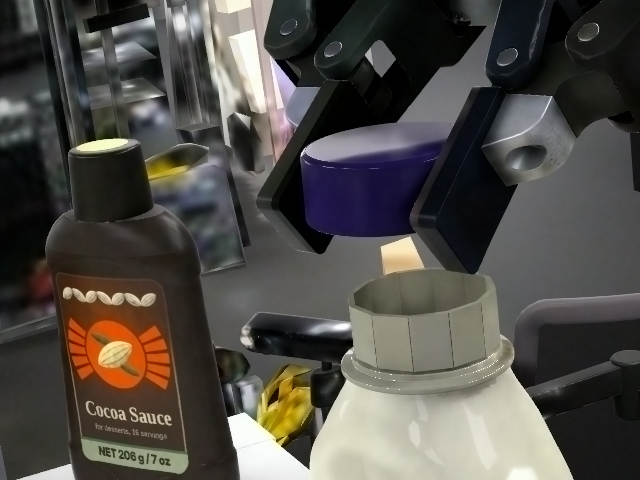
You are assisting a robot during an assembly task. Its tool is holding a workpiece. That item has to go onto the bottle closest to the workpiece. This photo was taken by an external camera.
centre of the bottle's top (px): (421, 291)
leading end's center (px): (393, 212)
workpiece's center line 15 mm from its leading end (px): (386, 149)
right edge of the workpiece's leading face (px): (481, 202)
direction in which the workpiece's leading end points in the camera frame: [0.12, 0.95, 0.29]
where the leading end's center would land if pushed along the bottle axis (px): (402, 289)
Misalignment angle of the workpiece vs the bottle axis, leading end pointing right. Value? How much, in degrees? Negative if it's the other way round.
0.3
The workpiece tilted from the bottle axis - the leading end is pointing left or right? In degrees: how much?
right, 0.3 degrees
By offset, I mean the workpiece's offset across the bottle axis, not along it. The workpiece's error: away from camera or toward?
Away from the camera.
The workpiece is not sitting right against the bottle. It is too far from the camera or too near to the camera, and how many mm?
Too far from the camera, by 2.7 mm.
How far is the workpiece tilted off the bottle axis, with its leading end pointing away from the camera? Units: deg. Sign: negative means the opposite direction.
0.2
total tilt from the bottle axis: 0.3 degrees
